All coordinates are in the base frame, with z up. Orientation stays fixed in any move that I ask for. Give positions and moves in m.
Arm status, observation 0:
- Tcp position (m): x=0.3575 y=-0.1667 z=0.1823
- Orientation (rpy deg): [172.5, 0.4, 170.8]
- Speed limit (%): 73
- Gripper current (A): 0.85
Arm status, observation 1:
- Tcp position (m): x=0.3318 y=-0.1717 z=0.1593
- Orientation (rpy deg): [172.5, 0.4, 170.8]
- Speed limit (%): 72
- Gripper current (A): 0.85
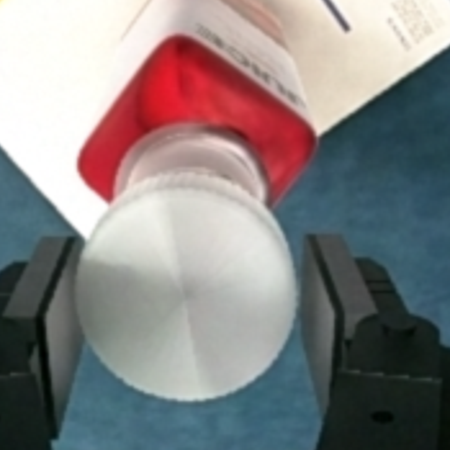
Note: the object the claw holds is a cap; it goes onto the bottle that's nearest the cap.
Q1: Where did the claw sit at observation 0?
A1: x=0.3575 y=-0.1667 z=0.1823

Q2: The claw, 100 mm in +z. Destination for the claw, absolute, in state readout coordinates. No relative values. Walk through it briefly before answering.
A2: Now at x=0.3318 y=-0.1717 z=0.1593
Move by x=0.0000 y=0.0000 z=0.1000
x: 0.3318 + 0.0000 = 0.3318
y: -0.1717 + 0.0000 = -0.1717
z: 0.1593 + 0.1000 = 0.2593
Answer: x=0.3318 y=-0.1717 z=0.2593

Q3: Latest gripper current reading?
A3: 0.85 A

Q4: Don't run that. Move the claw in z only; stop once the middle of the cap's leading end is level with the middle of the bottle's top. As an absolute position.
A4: x=0.3318 y=-0.1717 z=0.1272
